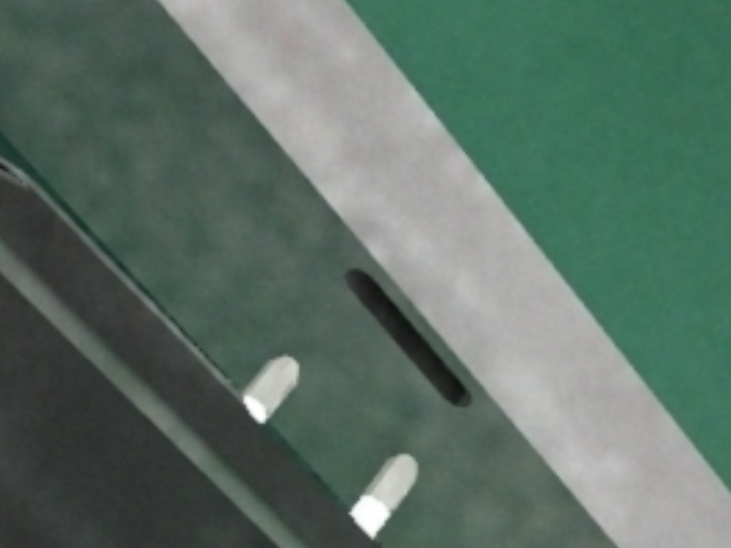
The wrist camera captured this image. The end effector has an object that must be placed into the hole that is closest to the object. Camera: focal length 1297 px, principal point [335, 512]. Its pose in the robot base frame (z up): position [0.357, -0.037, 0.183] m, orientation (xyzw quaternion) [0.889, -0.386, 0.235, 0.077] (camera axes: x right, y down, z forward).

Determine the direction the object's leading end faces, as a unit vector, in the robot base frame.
[1.00, 0.02, -0.05]
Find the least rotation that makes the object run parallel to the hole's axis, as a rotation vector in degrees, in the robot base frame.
[0, -3, -1]
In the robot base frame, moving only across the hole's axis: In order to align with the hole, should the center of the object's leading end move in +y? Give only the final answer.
No
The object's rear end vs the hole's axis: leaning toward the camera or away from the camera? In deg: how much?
3 degrees toward
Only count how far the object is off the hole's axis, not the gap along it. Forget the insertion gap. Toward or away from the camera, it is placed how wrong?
Too much toward the camera
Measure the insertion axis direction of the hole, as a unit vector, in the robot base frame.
[1.00, 0.00, 0.00]
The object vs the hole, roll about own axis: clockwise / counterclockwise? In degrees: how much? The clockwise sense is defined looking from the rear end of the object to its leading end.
16 degrees counterclockwise
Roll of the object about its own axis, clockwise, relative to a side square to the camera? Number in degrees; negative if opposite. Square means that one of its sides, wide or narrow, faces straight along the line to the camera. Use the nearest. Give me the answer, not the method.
3
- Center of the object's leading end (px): [350, 411]
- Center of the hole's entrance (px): [409, 339]
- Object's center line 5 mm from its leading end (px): [326, 442]
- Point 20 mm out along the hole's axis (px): [312, 453]
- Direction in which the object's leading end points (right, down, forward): [0.55, -0.73, 0.40]
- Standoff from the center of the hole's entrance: 15.9 mm
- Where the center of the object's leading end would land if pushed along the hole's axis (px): [428, 319]
